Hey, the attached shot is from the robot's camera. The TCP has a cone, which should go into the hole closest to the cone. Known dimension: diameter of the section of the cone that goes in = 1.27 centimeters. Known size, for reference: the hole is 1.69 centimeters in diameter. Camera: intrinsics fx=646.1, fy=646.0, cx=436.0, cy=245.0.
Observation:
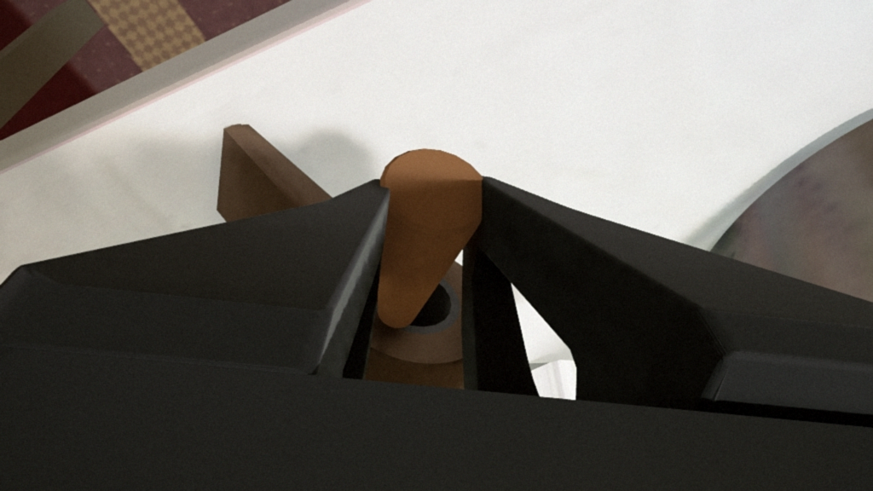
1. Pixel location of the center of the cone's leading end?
(395, 313)
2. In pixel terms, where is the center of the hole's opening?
(413, 297)
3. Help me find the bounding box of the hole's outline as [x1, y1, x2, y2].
[374, 269, 450, 326]
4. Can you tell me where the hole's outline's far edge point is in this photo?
(421, 272)
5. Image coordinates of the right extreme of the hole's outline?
(451, 310)
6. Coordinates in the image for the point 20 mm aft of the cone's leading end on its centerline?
(413, 259)
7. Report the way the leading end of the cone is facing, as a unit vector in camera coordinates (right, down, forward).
[-0.21, 0.57, 0.80]
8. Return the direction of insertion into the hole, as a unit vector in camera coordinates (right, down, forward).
[-0.27, 0.75, 0.60]
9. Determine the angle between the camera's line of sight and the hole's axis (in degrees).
48
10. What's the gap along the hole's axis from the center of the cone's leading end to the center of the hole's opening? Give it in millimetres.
1 mm
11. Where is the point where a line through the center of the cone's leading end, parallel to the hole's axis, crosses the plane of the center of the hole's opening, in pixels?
(394, 318)
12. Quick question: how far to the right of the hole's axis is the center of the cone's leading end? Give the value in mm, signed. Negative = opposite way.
-2
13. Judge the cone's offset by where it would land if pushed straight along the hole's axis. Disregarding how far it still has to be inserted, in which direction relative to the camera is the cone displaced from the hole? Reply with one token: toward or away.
toward
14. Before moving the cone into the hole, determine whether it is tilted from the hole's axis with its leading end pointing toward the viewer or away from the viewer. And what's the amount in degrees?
16° away
